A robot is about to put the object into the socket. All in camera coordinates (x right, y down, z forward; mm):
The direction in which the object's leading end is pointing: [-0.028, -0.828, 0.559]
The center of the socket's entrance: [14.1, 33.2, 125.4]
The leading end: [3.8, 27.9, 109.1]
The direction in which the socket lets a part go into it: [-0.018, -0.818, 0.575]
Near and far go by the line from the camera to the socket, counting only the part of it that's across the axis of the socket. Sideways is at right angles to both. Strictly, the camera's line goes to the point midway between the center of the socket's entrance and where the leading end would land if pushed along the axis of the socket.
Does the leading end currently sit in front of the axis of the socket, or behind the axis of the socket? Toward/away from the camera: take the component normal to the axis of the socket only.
in front

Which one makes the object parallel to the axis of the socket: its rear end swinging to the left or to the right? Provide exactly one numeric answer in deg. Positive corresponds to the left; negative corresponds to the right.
0

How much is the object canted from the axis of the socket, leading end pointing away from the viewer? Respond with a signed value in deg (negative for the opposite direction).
-1

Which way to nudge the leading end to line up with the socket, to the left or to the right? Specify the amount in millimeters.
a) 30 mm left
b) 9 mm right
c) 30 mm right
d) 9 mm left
b
